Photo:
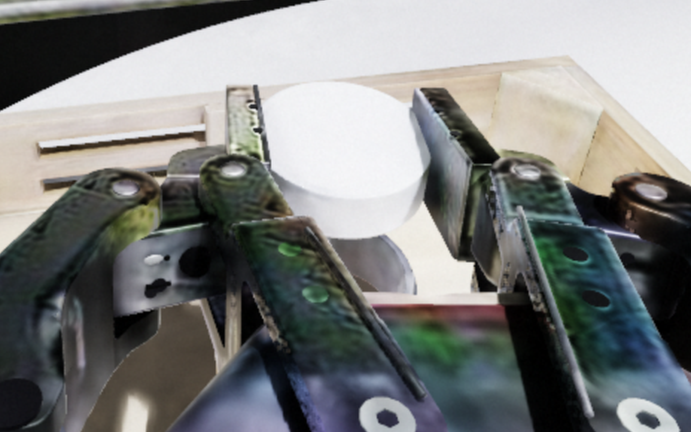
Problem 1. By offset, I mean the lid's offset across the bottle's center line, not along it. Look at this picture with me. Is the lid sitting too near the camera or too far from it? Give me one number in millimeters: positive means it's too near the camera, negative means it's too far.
-11.0 mm
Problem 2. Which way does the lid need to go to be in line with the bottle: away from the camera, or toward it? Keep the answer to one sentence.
It needs to go toward the camera.
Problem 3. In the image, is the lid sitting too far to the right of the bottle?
No
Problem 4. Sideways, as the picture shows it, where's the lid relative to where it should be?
Too far left
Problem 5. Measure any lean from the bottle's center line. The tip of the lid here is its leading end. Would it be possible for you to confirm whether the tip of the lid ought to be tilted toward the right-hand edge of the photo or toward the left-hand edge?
It ought to be tilted toward the right-hand edge.
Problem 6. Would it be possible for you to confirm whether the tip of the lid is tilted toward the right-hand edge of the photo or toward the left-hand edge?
It is tilted toward the left-hand edge.
